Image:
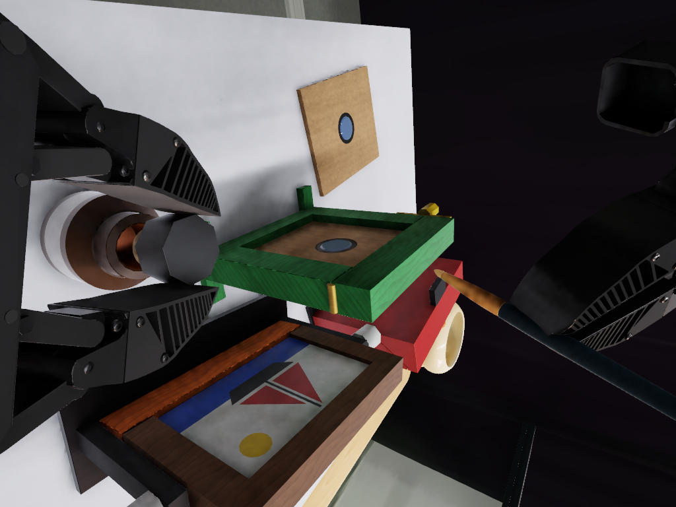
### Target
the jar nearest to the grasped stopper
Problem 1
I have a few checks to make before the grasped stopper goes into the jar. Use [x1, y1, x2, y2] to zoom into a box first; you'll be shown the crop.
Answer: [70, 160, 210, 300]
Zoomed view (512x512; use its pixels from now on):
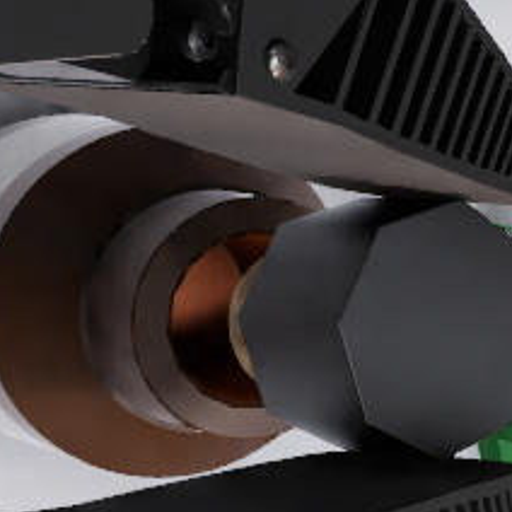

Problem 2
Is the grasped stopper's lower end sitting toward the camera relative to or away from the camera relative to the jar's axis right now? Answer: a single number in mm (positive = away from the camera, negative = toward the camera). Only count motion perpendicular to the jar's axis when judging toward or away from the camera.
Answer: -3.3

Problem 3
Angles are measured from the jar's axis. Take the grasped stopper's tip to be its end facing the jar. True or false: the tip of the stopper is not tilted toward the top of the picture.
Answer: True

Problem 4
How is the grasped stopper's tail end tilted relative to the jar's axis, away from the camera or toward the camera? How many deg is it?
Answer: 4.5° away

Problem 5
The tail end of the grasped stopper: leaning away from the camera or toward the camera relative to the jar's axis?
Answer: Away
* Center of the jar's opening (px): (260, 319)
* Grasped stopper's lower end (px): (295, 320)
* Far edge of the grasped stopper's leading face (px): (359, 335)
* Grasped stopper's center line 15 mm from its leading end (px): (373, 325)
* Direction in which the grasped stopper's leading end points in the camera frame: [-0.88, -0.04, 0.46]
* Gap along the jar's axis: 13.7 mm
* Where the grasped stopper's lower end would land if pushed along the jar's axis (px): (239, 308)
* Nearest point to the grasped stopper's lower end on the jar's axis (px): (317, 331)
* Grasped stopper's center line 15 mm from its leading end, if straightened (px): (363, 335)
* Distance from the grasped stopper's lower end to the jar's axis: 3.4 mm
